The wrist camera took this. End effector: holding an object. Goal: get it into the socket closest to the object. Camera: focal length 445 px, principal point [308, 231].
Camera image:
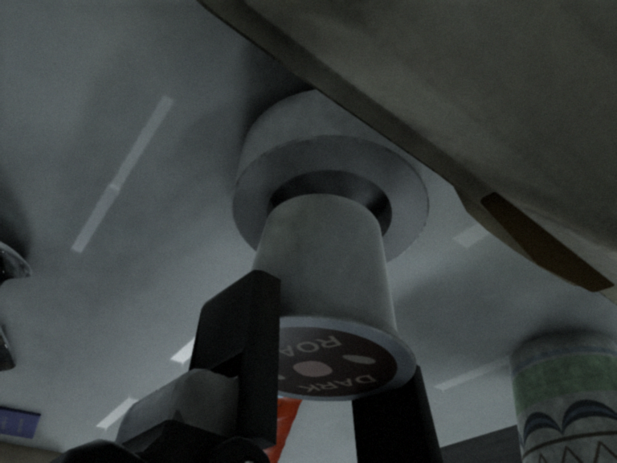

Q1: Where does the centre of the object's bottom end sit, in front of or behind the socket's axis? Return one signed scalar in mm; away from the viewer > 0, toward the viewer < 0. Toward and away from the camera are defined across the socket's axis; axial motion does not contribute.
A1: 3.2

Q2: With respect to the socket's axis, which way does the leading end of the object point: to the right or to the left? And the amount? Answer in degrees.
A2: right, 2°

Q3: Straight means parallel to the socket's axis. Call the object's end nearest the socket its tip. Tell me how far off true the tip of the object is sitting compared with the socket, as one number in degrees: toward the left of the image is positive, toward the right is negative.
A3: -2°

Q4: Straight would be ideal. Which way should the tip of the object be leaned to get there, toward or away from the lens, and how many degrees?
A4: Away from the lens, 2°

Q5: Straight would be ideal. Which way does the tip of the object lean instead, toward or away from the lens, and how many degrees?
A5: Toward the lens, 2°
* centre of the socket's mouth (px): [329, 217]
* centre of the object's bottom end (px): [322, 233]
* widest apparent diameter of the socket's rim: 125 px
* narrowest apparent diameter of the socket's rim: 87 px
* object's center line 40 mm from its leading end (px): [314, 350]
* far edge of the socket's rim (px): [328, 257]
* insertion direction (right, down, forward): [0.04, -0.74, 0.67]
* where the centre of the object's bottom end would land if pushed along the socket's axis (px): [322, 224]
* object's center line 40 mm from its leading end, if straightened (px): [320, 348]
